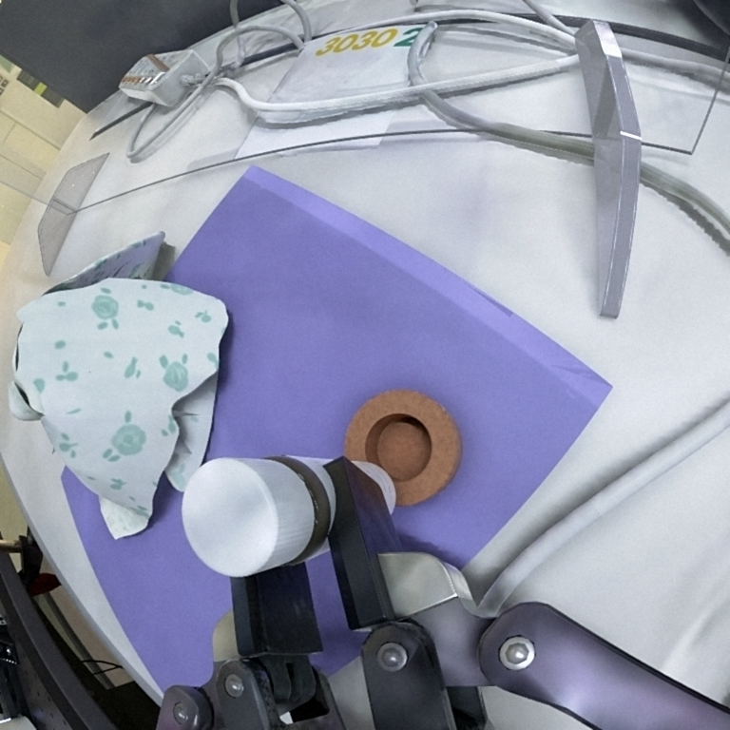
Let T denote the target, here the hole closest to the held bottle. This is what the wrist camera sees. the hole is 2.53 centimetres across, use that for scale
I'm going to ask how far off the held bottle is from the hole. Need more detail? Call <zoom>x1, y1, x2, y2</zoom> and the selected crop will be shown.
<zoom>150, 310, 510, 670</zoom>
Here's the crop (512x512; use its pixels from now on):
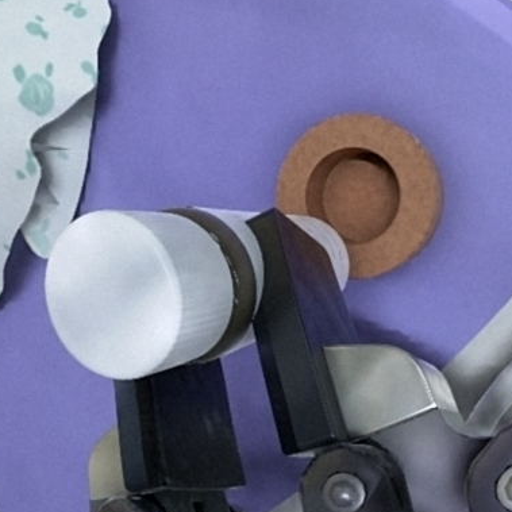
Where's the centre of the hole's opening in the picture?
(351, 195)
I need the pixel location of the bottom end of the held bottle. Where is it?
(304, 263)
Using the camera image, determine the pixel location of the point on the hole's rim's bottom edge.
(355, 245)
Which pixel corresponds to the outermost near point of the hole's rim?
(400, 190)
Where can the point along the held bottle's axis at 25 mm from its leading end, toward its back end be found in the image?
(266, 271)
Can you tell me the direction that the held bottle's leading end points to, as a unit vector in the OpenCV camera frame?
[0.31, 0.26, 0.92]
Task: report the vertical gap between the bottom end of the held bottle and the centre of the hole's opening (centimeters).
0.71
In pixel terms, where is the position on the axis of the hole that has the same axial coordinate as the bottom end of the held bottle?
(342, 195)
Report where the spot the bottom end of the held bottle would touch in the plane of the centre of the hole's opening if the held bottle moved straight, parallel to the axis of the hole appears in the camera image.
(314, 261)
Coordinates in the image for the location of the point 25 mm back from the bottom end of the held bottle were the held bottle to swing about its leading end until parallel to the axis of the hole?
(257, 273)
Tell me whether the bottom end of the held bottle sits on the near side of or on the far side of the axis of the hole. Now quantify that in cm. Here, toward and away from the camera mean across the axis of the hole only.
1.13 cm to the far side
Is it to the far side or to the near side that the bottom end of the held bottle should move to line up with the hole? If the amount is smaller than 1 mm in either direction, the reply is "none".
near side
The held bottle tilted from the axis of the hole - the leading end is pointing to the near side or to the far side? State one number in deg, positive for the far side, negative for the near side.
4
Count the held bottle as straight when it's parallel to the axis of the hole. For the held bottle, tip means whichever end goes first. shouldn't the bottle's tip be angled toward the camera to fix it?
yes
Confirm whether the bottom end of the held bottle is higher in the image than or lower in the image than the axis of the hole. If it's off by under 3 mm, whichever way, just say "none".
lower
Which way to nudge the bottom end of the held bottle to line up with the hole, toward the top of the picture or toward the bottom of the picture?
up
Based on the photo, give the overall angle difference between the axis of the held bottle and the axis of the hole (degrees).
4
